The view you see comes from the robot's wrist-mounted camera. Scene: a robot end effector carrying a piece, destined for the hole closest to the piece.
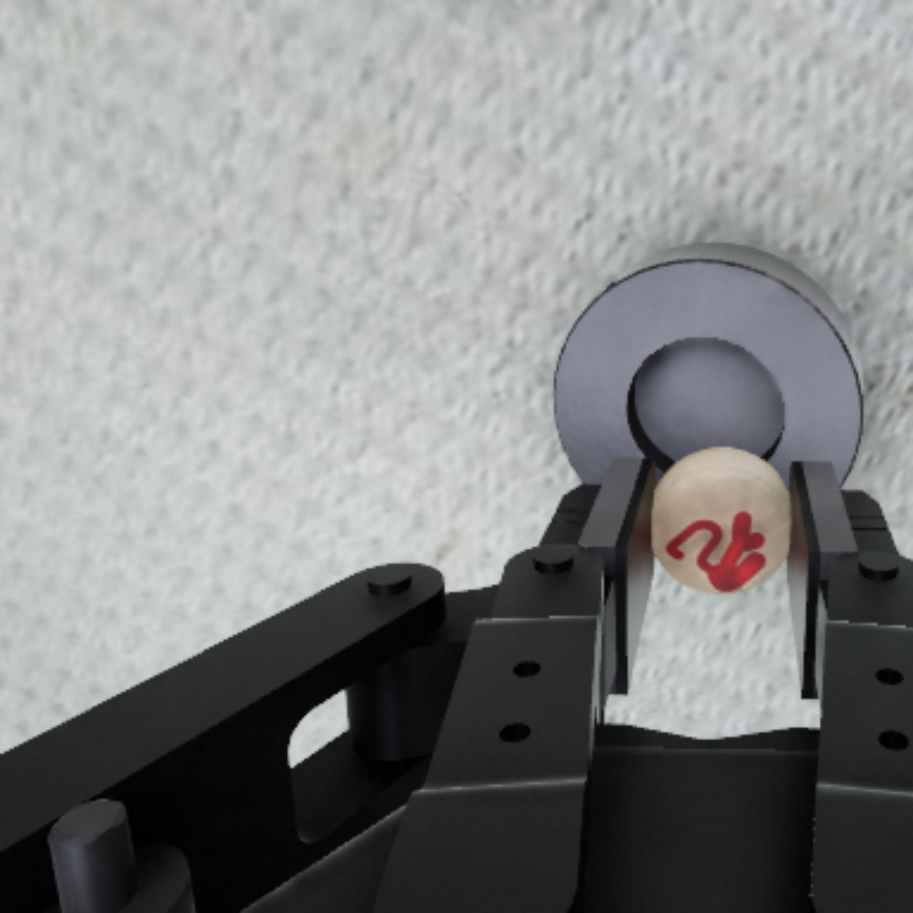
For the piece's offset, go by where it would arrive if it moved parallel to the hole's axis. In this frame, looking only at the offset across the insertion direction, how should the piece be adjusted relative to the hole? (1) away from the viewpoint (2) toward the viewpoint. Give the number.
2
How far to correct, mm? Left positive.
8.4 mm
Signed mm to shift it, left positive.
8.4 mm
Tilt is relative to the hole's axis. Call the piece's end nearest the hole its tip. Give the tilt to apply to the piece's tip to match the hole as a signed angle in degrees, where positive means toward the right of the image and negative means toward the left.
+7°
